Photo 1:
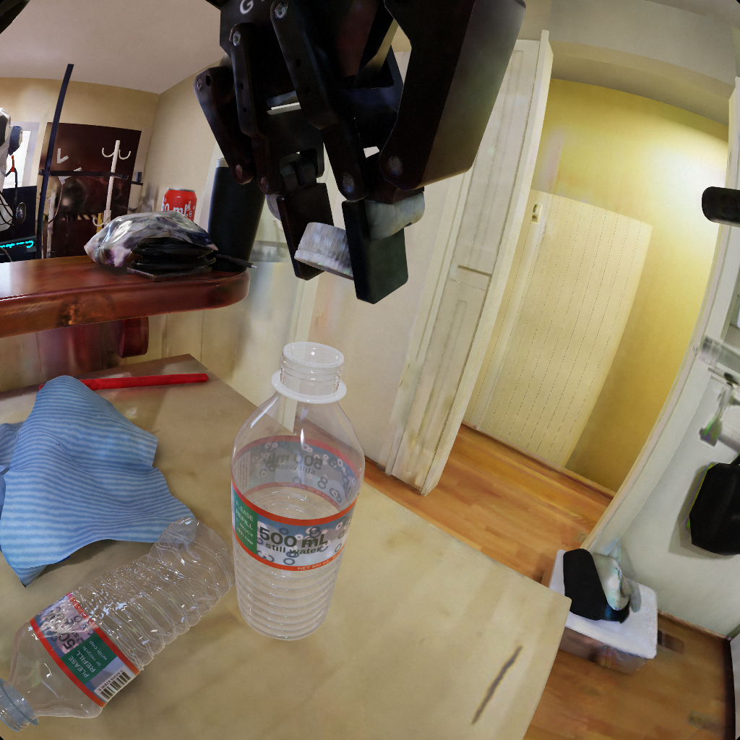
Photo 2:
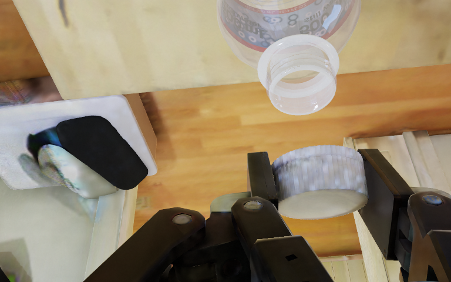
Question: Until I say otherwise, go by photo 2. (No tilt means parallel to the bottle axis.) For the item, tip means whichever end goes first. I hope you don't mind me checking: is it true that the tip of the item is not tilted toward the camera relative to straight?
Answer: No

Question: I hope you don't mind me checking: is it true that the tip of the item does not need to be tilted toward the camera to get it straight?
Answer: Yes

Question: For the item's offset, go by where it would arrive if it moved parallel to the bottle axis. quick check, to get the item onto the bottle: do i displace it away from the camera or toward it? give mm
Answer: toward the camera, 1.6 mm

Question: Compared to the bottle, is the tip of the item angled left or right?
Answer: Right.

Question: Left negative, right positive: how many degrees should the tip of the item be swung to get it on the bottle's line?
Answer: -2°

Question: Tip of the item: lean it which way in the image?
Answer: Left
